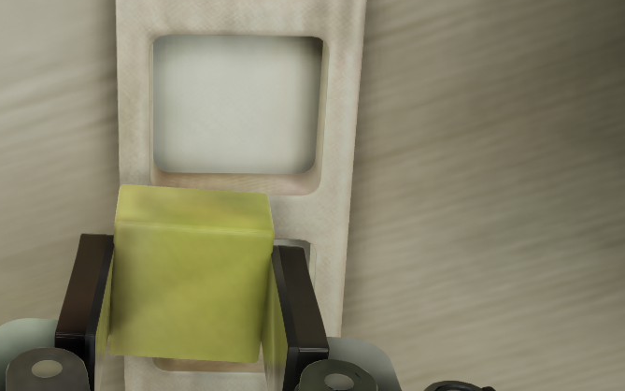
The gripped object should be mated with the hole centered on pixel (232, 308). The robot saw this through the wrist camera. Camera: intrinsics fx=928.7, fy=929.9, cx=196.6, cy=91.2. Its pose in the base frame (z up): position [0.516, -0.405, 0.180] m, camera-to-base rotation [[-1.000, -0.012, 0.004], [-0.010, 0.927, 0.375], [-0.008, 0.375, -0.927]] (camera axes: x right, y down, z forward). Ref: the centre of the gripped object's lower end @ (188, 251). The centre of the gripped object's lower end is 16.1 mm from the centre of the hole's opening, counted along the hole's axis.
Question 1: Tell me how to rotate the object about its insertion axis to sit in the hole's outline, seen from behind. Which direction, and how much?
Counterclockwise, 4 degrees
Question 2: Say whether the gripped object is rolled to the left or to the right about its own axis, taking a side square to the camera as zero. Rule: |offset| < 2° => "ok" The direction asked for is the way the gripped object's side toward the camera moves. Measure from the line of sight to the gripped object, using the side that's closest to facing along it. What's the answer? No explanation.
right
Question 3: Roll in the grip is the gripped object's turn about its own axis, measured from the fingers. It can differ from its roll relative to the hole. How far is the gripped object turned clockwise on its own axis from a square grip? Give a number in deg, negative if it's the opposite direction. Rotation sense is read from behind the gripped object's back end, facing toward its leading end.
0
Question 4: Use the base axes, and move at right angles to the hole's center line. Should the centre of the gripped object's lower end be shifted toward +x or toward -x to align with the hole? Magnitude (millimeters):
10.6 mm -x
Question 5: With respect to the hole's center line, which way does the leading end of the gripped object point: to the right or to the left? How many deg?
1° left
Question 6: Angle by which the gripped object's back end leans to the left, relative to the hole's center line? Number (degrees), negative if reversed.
-1
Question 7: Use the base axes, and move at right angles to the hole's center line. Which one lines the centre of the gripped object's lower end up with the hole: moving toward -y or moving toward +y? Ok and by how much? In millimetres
25.9 mm +y
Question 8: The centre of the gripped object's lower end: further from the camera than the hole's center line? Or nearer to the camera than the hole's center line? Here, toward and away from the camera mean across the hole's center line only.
nearer
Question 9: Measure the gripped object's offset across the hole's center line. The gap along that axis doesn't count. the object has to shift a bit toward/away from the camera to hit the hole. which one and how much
away, 26.1 mm
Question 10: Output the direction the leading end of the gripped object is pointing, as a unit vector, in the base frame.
[0.02, -0.01, -1.00]
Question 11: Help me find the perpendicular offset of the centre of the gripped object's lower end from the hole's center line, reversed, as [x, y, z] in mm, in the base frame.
[-10.6, 25.9, 0.0]
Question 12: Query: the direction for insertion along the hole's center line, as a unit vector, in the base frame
[0.00, 0.00, -1.00]
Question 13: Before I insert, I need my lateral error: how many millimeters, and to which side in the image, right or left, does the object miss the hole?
9.9 mm, left
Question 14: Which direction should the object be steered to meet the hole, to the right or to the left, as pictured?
It should be steered to the right.
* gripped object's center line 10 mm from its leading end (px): (189, 277)
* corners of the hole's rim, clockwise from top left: (150, 237), (318, 240), (309, 374), (151, 372)
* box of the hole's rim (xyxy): [150, 237, 318, 374]
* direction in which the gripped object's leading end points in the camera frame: [-0.01, -0.38, 0.93]
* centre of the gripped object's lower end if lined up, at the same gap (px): (234, 349)
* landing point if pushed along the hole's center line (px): (190, 215)
